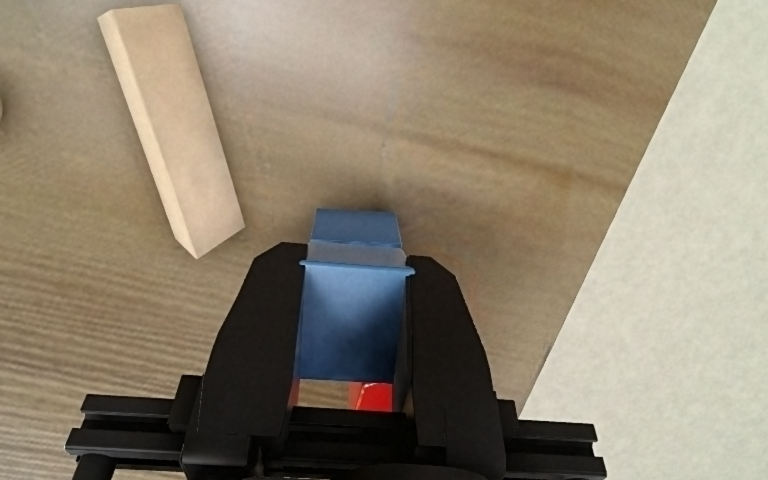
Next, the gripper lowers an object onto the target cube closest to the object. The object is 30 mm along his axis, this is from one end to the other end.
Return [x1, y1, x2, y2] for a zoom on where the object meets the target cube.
[210, 110, 520, 420]
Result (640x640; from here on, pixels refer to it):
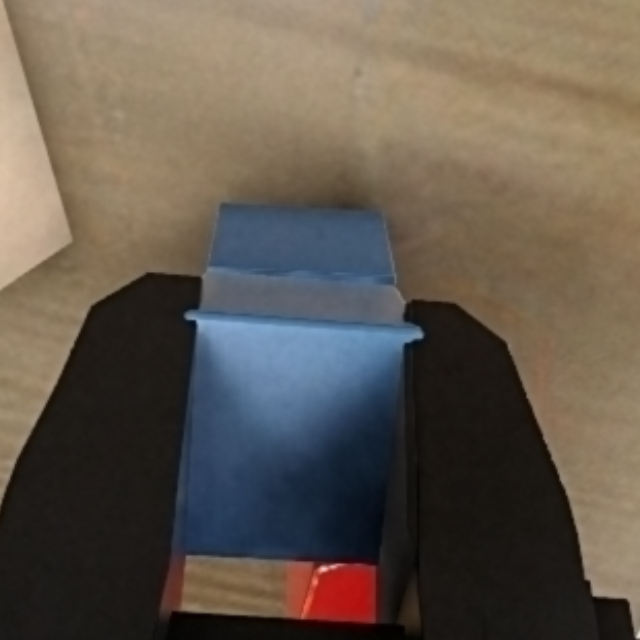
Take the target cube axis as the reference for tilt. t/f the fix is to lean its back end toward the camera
false
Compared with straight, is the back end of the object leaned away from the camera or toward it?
Toward the camera
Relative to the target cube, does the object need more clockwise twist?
No.
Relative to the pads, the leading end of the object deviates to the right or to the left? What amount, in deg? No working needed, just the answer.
left, 1°
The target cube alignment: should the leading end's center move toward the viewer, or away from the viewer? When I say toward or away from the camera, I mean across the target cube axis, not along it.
away
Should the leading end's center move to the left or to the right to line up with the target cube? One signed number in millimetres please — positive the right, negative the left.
1
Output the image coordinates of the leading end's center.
(293, 377)
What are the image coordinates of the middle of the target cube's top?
(296, 357)
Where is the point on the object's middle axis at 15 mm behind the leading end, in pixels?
(293, 407)
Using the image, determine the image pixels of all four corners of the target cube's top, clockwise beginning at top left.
(205, 266), (397, 275), (380, 442), (201, 435)
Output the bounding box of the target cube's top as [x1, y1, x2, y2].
[201, 266, 397, 442]
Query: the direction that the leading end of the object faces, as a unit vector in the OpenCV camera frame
[-0.07, -0.15, 0.99]
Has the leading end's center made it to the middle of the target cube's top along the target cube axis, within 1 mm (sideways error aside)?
no
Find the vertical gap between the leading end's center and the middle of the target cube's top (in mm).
18 mm
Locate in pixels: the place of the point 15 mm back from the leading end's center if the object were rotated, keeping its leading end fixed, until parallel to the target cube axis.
(292, 435)
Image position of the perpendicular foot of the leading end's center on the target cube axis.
(296, 419)
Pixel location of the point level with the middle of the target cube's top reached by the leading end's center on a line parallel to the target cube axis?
(294, 319)
